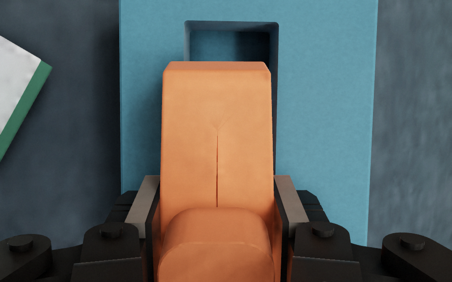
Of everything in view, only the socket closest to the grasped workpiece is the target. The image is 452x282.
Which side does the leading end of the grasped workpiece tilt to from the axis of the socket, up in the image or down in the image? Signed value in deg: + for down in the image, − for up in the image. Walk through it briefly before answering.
Leading end at x=217, y=155
50 mm back along its center line: x=215, y=221
If it were straight, that would be at x=216, y=184
The difference has a component of 37.6 px down in the image
At about 4.05 px/mm, that's 37.6 / 4.05 = 9.3 mm
Its tail end leans asin(9.3 / 50) = 11° that way, so its leading end points up in the image
So: -11
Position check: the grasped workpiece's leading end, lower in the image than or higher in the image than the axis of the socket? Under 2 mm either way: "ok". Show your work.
Leading end at x=217, y=155, socket at x=230, y=115
Gap along the axis ≈ 8.8 mm
Pushed straight in, it lands at x=217, y=151
Its miss has a component of 36.2 px down in the image
Scale that way ≈ 2.79 px/mm
Offset = 36.2 / 2.79 = 13.0 mm
So: lower
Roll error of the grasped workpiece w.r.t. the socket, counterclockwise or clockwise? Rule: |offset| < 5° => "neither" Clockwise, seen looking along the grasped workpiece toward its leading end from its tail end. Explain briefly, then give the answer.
Across its leading end, its midline runs from x=171, y=155 to x=263, y=155
Matched to the socket, that would run from x=171, y=154 to x=263, y=155
So it's rolled about 1° counterclockwise
So: neither
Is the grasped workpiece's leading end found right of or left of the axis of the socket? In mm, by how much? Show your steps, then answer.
Leading end at x=217, y=155, socket at x=230, y=115
Gap along the axis ≈ 8.8 mm
Pushed straight in, it lands at x=217, y=151
Its miss has a component of 12.6 px left
Scale that way ≈ 2.81 px/mm
Offset = 12.6 / 2.81 = 4.5 mm
So: left, 4.5 mm
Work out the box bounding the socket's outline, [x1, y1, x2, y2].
[183, 20, 279, 206]
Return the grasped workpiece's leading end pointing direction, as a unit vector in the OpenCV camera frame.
[-0.01, -0.29, 0.96]
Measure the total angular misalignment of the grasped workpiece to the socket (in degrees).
11°
